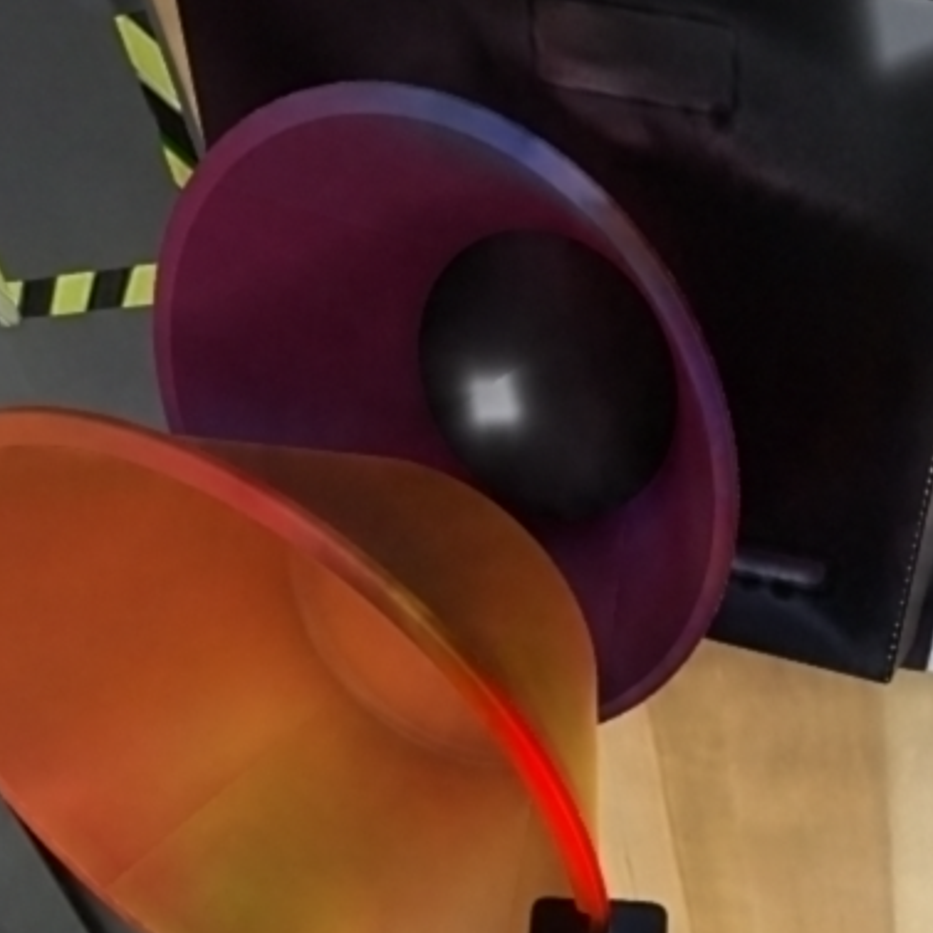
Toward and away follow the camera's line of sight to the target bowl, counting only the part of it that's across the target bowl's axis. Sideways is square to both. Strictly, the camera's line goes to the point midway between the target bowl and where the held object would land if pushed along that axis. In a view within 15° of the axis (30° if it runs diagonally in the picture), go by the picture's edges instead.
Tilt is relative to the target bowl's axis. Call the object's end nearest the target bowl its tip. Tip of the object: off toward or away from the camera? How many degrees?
Toward, 5°
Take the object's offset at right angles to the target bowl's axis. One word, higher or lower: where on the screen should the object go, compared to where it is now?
higher
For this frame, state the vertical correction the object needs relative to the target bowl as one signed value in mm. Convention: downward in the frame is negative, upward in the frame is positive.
+21.7 mm
